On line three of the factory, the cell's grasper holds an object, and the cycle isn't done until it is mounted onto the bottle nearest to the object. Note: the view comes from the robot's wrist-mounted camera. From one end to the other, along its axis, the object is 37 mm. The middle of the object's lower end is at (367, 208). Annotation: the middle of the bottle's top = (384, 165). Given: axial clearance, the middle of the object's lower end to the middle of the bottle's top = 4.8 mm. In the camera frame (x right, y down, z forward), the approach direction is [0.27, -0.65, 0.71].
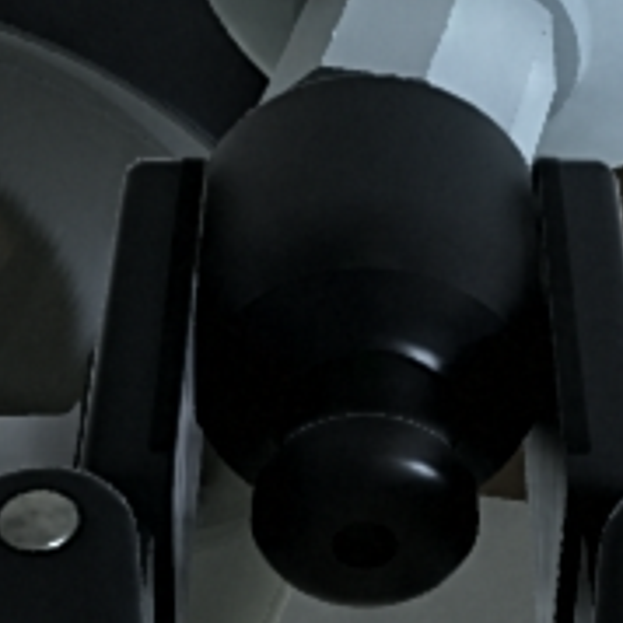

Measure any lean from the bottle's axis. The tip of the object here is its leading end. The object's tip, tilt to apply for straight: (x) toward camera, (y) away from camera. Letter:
x
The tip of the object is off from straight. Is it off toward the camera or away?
away
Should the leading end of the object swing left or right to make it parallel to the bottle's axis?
Right
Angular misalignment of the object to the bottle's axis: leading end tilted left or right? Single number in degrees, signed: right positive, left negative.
-13
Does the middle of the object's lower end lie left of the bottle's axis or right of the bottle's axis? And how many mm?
0 mm
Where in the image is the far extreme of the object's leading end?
(326, 335)
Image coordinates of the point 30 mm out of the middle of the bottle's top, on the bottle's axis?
(271, 454)
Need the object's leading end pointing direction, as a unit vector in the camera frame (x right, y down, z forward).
[-0.01, -0.54, 0.84]
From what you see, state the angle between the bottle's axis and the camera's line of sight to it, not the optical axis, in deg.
49°
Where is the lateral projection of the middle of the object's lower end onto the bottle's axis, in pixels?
(367, 208)
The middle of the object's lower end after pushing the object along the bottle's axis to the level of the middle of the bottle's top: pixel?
(383, 166)
